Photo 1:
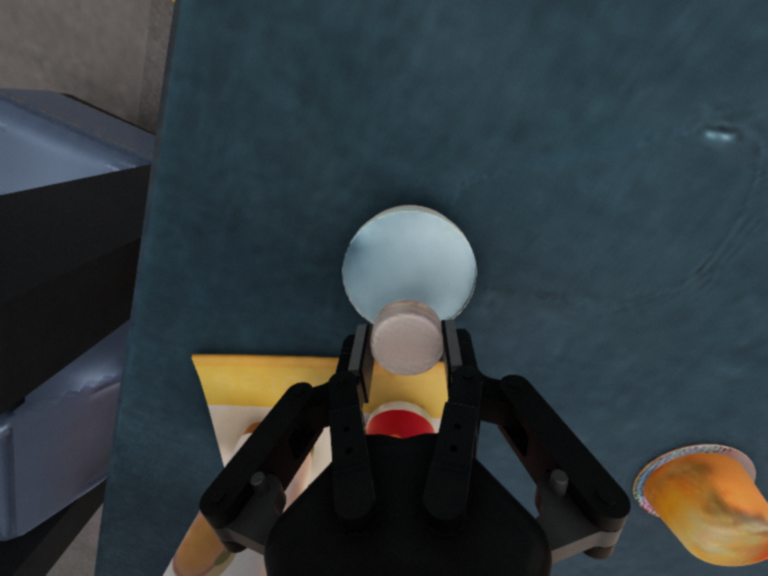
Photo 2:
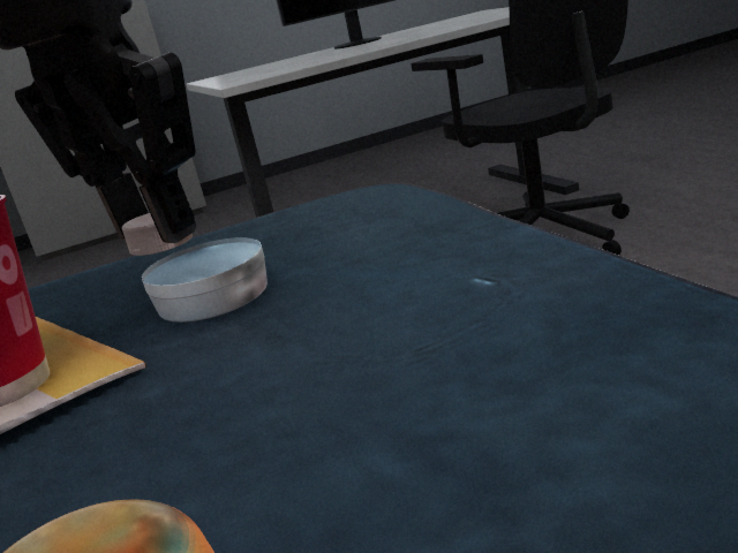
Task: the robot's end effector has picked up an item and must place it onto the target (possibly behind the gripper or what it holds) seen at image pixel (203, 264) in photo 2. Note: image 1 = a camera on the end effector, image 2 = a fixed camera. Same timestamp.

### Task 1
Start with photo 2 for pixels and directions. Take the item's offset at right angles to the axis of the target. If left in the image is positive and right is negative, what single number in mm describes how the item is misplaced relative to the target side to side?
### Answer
+21 mm
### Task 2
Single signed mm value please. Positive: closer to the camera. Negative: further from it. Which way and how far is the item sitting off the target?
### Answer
11
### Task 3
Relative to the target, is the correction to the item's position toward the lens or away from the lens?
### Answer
Away from the lens
